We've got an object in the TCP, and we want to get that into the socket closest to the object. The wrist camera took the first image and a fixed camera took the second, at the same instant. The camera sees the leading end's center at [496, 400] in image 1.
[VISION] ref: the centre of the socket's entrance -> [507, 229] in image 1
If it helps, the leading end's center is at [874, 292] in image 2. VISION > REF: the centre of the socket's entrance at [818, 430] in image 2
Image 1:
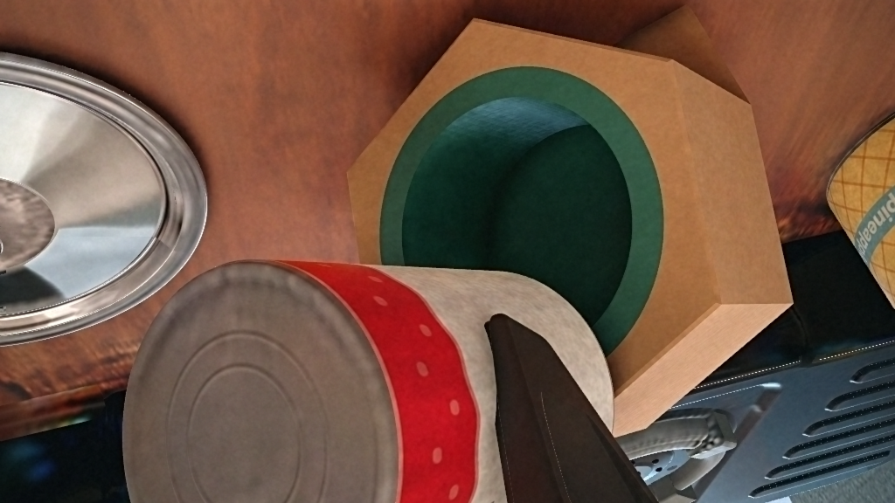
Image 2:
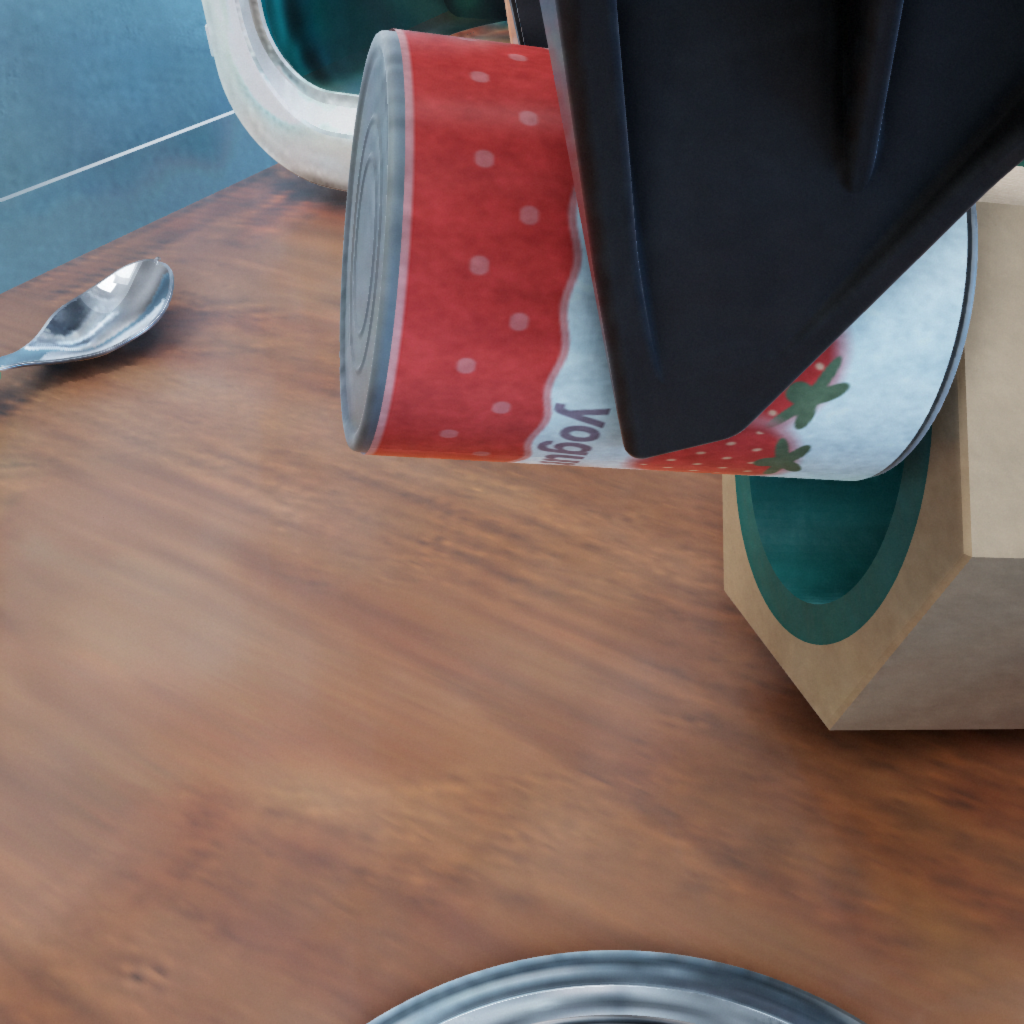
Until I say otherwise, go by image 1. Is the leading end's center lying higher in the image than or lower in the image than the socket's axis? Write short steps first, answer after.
Leading end at [496, 400], socket at [507, 229]
Gap along the axis ≈ 6.3 mm
Pushed straight in, it lands at [515, 396]
Its miss has a component of 168.0 px toward the bottom of the picture
Scale that way ≈ 5.5 px/mm
Offset = 168.0 / 5.5 = 30.5 mm
=> Lower
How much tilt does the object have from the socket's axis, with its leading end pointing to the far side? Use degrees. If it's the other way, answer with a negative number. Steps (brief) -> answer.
If it were straight, the object would be seen about 32° from end-on
It's seen about 31° from end-on
Its back end leans 32 - 31 = 1° to the near side, so its leading end points to the far side
=> +1
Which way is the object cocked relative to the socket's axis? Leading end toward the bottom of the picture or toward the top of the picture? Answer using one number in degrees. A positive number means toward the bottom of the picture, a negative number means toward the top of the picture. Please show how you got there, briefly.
Leading end at [496, 400]
50 mm back along its center line: [303, 434]
If it were straight, that would be at [298, 433]
The difference has a component of 0.7 px toward the bottom of the picture
At about 7.72 px/mm, that's 0.7 / 7.72 = 0.1 mm
Its back end leans asin(0.1 / 50) = 0° that way
=> 0
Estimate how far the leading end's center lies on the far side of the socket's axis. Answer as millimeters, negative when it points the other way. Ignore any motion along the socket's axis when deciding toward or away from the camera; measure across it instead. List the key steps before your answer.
Image 1: leading end at [496, 400], socket at [507, 229]
Image 2: leading end at [874, 292], socket at [818, 430]
Let g be the gap along the axis, d the offset away from image 1's camera, and s the offset downward in image 1
s ≈ 30.5 mm
In image 1 it looks -1.8 mm out along the axis: 0.51 g + 0.85 d - 0.15 s = -1.8
In image 2 it looks -5.5 mm out along the axis: 0.9 g - 0.23 d - 0.37 s = -5.5
Solving: g = 6.3 mm, d = -0.5 mm
=> -0.5
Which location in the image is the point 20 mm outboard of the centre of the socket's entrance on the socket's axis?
[446, 221]
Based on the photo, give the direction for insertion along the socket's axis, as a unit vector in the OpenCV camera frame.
[0.56, 0.04, 0.83]
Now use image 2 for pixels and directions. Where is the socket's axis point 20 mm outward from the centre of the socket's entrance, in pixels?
[683, 423]
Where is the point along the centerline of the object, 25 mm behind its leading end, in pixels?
[675, 274]
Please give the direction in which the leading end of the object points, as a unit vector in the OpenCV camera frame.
[0.97, 0.05, 0.22]
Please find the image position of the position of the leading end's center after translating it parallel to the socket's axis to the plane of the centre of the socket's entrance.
[922, 296]
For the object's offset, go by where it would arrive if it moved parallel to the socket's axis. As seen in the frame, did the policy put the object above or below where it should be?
Above
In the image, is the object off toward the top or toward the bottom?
Top
